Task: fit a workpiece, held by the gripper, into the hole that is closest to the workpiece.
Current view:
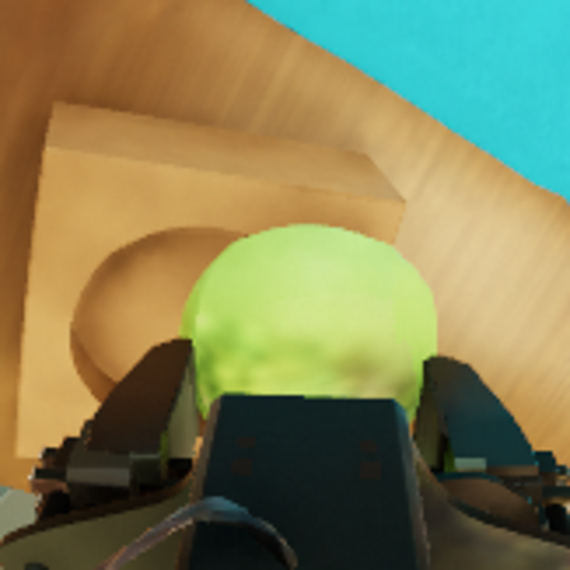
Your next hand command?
Tilt the workpiece's back end 14° to the right and 3° away from the viewer, pivoting on its leading end. Shift the workpiece 28 mm to the left. Then slide it straight in.
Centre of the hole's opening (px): [194, 341]
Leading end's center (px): [310, 341]
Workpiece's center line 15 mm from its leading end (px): [310, 378]
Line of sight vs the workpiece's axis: 34°
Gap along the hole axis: 15 mm
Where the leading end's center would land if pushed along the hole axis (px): [297, 309]
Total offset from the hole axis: 28 mm
